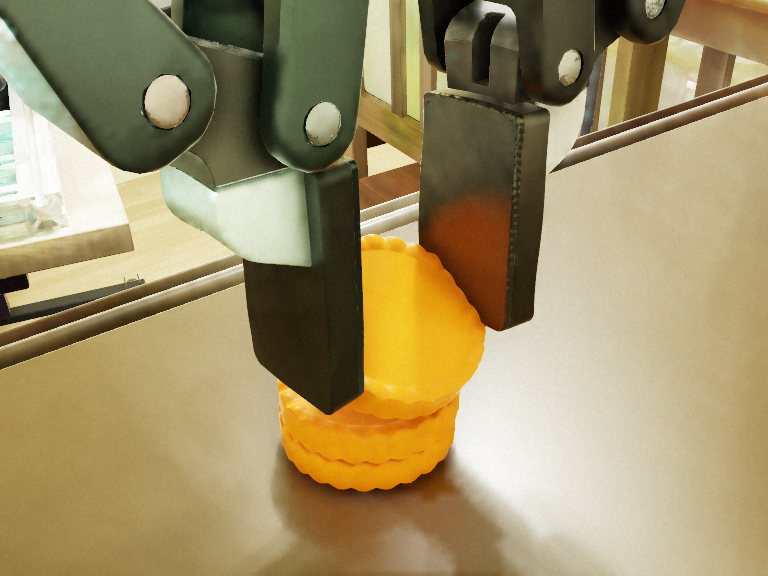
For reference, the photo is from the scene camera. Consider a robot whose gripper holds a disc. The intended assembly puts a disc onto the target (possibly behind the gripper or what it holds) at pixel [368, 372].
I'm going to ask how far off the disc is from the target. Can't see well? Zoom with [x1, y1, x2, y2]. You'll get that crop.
[250, 220, 600, 570]
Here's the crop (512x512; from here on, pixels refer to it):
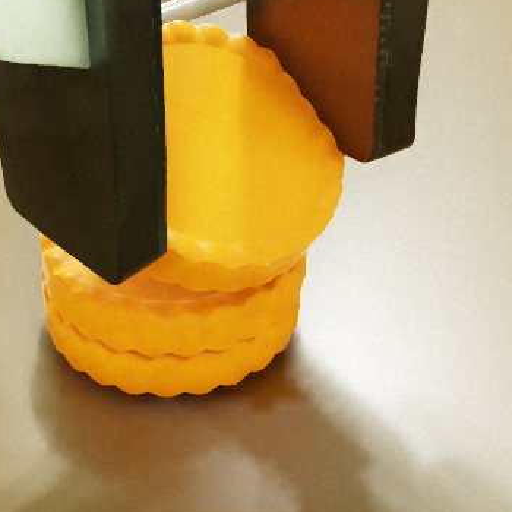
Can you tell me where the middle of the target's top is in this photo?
(173, 223)
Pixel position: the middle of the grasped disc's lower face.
(194, 166)
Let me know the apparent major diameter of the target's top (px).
267 px
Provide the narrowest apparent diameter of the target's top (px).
167 px
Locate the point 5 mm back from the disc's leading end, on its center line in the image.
(208, 143)
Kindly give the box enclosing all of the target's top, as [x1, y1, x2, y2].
[40, 147, 306, 314]
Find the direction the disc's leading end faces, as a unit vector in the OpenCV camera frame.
[-0.32, 0.55, 0.77]
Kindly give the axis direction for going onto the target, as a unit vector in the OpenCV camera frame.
[0.03, 0.84, 0.54]
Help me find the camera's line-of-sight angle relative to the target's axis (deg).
52°
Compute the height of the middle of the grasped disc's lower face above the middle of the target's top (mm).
9.5 mm
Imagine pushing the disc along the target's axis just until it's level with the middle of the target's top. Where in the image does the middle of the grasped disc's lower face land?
(196, 231)
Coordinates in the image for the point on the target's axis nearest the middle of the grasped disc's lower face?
(170, 158)
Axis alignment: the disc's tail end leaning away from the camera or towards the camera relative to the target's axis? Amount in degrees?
Towards, 23°
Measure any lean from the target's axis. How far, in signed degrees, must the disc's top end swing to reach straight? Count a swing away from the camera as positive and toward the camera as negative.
+23°
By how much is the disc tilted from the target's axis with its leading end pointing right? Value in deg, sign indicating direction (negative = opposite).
-19
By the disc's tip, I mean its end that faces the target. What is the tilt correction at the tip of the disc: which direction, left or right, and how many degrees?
Right, 19°
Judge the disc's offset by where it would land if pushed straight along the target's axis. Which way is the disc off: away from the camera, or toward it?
toward
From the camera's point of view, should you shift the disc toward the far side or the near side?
The far side
